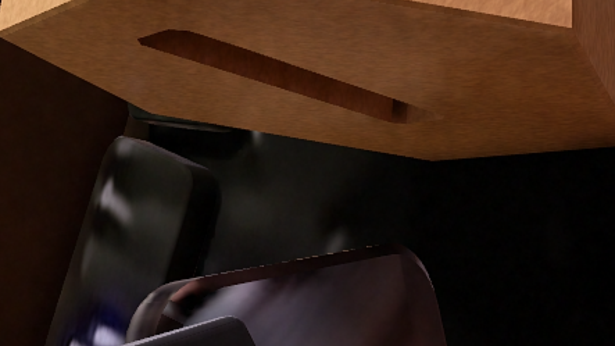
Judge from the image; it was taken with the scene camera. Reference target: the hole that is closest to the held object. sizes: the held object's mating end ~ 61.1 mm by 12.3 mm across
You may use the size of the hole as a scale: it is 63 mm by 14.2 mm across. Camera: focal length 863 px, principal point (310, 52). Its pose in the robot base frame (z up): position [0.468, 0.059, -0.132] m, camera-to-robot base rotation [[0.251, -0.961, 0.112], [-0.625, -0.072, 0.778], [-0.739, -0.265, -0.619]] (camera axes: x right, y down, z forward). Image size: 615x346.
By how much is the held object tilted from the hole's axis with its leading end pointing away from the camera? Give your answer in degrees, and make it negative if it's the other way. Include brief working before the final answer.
If it were straight, the held object would be seen about 87° from end-on
It's seen about 90° from end-on
Its rear end leans 90 - 87 = 3° away from the camera, so its leading end points towards the camera
Final answer: -3
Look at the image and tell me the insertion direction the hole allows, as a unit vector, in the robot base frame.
[0.97, 0.23, 0.00]
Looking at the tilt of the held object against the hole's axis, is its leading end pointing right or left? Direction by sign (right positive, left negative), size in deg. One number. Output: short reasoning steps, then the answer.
Leading end at (287, 260)
10 mm back along its center line: (298, 322)
If it were straight, that would be at (281, 322)
The difference has a component of 16.9 px right
At about 6.1 px/mm, that's 16.9 / 6.1 = 2.8 mm
Its rear end leans asin(2.8 / 10) = 16° that way, so its leading end points left
Final answer: -16
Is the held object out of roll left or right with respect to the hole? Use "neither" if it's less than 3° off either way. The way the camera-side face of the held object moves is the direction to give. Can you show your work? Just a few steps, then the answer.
Across its leading end, its midline runs from (159, 284) to (388, 241)
Matched to the hole, that would run from (158, 284) to (389, 241)
So it's rolled about 1° right
Final answer: neither
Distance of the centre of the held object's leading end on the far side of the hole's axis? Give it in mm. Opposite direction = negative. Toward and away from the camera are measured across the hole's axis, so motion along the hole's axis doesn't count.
0.5
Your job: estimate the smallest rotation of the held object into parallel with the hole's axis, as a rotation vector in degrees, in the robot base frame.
[-3, 14, -8]
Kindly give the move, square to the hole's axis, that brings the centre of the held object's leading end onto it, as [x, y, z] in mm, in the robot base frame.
[0.1, -0.2, 0.4]
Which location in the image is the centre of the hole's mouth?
(305, 83)
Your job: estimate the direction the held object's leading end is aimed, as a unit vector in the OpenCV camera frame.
[-0.18, -0.96, 0.22]
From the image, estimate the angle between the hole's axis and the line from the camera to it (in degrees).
75
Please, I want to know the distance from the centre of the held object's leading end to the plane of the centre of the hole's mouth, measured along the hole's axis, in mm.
30.5
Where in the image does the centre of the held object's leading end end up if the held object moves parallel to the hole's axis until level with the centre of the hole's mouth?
(306, 84)
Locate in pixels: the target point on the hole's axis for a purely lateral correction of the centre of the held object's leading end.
(286, 260)
